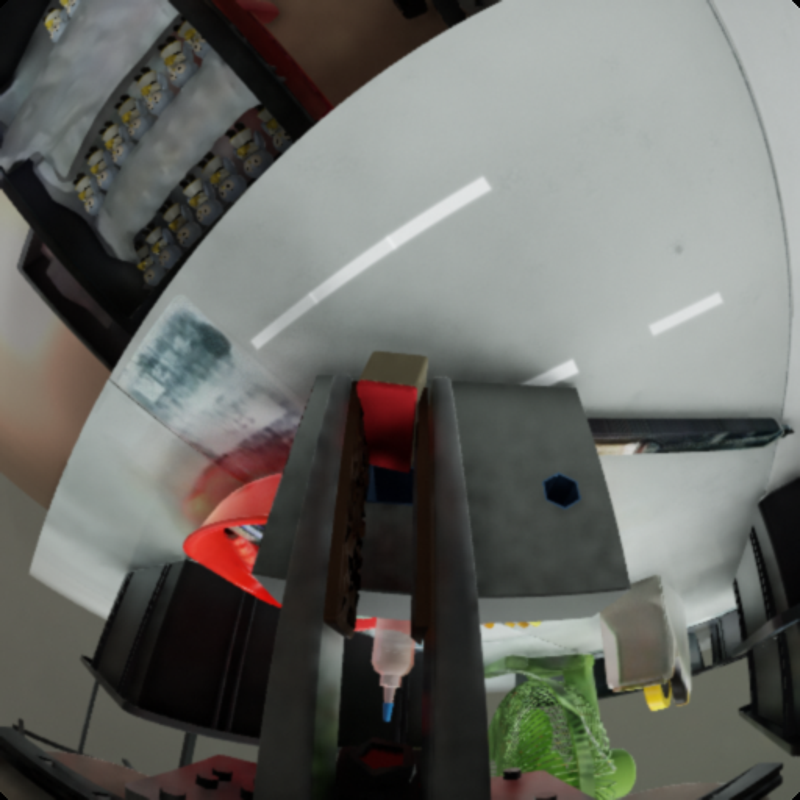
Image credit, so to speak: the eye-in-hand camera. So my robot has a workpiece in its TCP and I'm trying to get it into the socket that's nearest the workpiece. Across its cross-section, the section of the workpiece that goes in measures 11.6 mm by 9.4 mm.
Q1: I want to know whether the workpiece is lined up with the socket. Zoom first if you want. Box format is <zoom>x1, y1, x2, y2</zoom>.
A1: <zoom>290, 300, 580, 590</zoom>
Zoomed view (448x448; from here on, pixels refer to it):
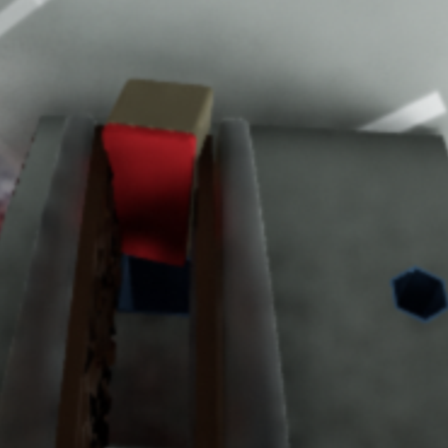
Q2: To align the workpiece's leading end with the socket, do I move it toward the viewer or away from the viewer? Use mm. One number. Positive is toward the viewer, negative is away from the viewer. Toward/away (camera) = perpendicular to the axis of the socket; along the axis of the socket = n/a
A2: 3.4
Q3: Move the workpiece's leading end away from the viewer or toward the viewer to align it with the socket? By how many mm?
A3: toward, 3.4 mm
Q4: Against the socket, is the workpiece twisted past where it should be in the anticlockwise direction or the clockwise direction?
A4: clockwise
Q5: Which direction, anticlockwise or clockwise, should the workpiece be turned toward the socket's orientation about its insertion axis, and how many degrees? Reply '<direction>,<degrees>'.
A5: anticlockwise,12.1
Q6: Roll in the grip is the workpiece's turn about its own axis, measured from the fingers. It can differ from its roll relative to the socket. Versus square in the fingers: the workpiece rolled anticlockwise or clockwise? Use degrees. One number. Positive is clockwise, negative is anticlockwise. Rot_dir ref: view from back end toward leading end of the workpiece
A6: 15.2
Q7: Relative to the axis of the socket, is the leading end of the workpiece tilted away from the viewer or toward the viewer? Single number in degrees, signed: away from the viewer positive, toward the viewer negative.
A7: 9.2
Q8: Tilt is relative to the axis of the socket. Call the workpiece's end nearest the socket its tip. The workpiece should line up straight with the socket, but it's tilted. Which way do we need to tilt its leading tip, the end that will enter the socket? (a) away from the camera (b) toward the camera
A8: b
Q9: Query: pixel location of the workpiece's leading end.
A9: (159, 238)
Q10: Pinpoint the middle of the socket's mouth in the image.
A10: (160, 284)
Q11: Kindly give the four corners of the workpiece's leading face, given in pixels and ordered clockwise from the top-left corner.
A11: (137, 207), (199, 223), (183, 270), (119, 253)
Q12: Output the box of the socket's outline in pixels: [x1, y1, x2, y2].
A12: [117, 256, 200, 314]
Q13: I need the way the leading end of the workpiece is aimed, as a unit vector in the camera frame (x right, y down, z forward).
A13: [0.01, 0.61, 0.80]
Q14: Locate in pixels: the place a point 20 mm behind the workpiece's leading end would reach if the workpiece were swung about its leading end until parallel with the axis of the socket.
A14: (156, 152)
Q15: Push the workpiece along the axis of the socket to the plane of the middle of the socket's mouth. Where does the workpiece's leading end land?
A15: (161, 269)
